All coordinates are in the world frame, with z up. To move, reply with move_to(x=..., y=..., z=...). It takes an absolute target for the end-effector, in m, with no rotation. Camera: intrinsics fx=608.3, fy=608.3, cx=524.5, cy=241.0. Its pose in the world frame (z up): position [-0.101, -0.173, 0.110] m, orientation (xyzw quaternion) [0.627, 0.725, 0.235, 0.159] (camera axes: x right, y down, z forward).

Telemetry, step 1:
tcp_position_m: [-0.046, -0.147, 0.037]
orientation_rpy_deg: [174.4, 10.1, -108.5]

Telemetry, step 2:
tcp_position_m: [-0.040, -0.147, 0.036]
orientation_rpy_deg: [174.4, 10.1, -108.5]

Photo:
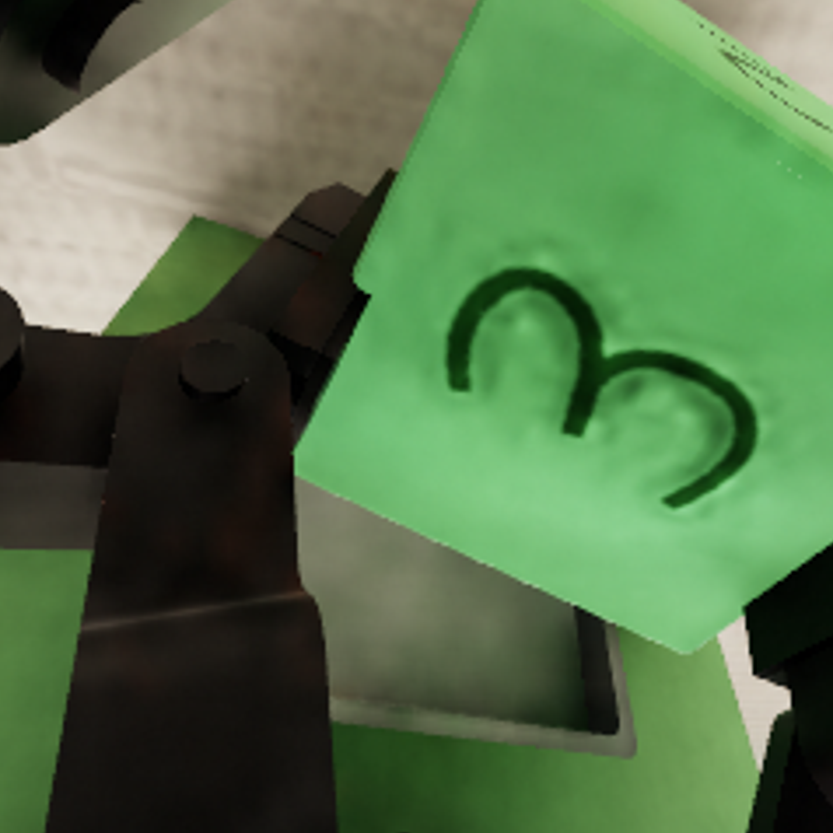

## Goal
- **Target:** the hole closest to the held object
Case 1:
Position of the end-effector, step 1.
[-0.046, -0.147, 0.037]
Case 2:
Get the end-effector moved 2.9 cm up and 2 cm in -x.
move_to(x=-0.060, y=-0.147, z=0.065)
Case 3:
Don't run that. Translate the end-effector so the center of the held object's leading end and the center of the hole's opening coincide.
move_to(x=-0.012, y=-0.159, z=0.041)
